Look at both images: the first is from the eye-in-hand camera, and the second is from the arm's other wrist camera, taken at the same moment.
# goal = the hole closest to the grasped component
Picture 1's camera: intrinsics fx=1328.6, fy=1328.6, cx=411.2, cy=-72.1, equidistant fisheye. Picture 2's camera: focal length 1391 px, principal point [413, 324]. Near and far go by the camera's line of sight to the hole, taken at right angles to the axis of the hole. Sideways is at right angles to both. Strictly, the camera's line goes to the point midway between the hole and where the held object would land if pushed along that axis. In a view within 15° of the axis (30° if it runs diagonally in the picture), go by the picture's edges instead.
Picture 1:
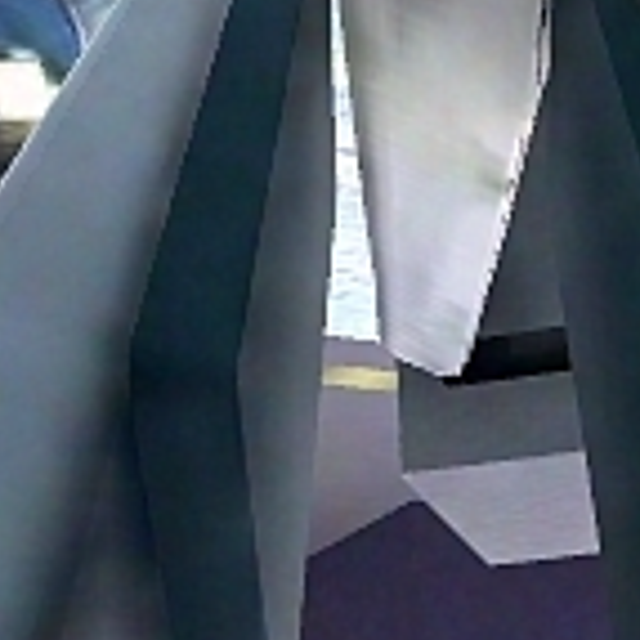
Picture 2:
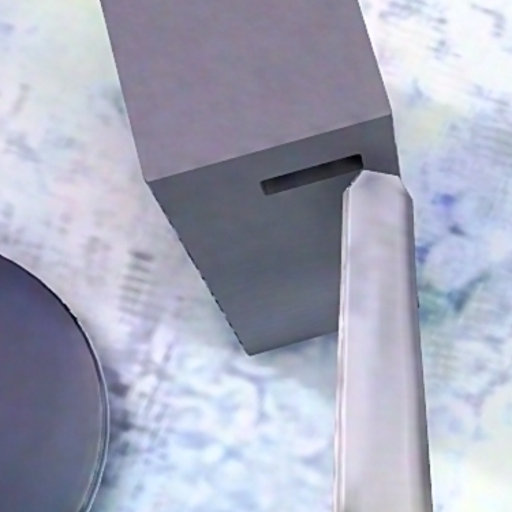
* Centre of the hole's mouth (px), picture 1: [506, 356]
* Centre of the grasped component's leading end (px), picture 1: [422, 356]
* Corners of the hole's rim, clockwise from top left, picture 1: [439, 343], [570, 324], [576, 369], [442, 388]
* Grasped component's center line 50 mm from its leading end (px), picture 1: [438, 112]
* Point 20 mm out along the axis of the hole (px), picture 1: [468, 283]
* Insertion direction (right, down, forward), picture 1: [0.23, 0.61, 0.76]
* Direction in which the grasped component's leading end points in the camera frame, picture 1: [-0.02, 0.62, 0.78]
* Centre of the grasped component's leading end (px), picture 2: [377, 176]
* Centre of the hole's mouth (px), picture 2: [312, 174]
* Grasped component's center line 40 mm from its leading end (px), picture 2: [383, 471]
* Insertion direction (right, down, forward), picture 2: [-0.27, -0.91, 0.30]
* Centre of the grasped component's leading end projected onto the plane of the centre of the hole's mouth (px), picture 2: [372, 159]
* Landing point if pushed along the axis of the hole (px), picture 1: [428, 364]
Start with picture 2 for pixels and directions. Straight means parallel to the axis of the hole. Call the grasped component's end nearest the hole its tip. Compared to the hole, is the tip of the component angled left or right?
Right.
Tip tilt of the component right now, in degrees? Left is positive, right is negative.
-14°
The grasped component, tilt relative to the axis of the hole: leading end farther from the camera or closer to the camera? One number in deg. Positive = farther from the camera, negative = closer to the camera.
1
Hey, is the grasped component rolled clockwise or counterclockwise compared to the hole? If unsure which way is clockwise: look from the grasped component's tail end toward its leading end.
Clockwise
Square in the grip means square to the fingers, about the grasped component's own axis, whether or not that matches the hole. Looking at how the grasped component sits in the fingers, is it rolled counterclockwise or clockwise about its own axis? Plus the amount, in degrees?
Clockwise, 26°
